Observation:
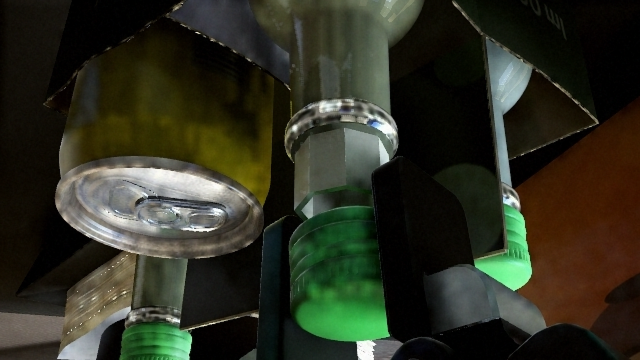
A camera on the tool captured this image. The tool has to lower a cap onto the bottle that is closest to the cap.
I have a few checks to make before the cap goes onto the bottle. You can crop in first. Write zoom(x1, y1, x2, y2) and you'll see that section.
zoom(230, 140, 450, 360)
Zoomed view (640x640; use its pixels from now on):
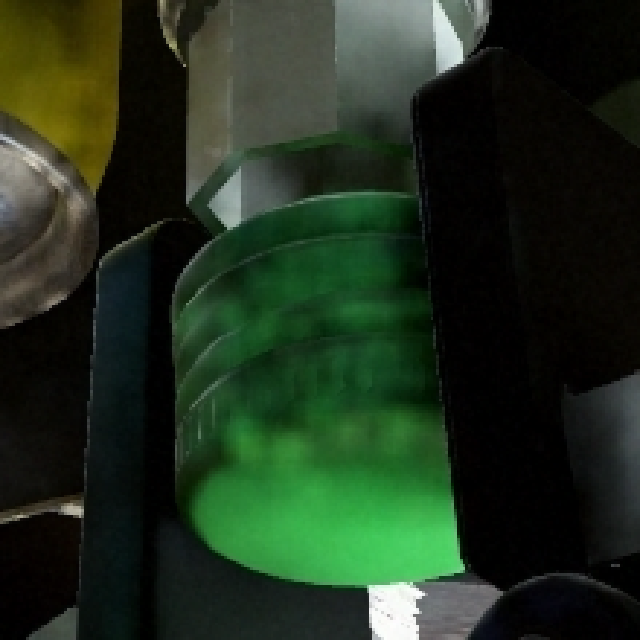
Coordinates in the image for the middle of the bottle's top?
(332, 206)
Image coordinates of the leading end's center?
(357, 285)
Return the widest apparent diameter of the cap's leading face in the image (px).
368 px
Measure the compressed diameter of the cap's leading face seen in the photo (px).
199 px
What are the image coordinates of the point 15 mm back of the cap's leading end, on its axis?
(369, 481)
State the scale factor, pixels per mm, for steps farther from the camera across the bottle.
6.7
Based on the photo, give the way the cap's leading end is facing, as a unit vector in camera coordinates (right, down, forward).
[-0.02, -0.79, 0.61]
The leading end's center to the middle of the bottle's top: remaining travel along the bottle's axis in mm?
7 mm
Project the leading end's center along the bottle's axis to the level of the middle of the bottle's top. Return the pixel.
(354, 195)
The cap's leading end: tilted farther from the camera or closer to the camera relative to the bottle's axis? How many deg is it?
farther, 6°
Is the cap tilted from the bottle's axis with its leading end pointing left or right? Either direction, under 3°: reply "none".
none
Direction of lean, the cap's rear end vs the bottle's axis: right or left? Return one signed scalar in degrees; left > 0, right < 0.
-1
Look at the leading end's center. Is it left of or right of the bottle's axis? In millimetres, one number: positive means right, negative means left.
2
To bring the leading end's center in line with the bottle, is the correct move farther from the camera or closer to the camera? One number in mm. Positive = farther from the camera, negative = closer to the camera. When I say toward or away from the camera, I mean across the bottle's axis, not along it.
2
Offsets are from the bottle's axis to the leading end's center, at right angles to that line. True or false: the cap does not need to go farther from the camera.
False
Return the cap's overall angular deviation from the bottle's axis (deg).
6°
